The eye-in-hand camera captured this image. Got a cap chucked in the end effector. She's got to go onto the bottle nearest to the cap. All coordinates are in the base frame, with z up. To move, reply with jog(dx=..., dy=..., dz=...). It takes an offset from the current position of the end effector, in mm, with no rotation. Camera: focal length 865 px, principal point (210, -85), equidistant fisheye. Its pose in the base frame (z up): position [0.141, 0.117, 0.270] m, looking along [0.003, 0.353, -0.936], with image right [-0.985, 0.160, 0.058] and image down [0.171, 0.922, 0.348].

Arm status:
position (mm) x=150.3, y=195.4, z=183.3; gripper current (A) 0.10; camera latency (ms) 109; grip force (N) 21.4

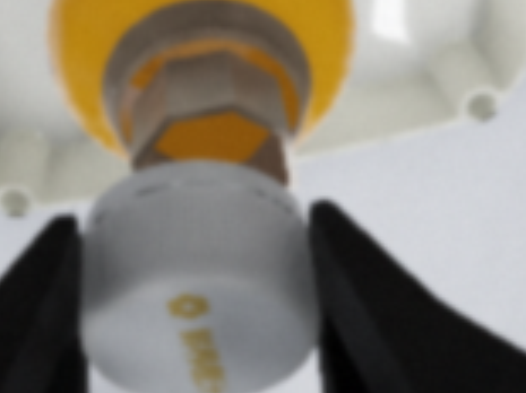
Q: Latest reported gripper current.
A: 0.10 A

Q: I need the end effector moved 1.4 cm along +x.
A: jog(dx=14.0, dy=0.0, dz=0.0)

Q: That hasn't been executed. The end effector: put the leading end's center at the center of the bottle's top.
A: jog(dx=-4.0, dy=-1.3, dz=-12.1)
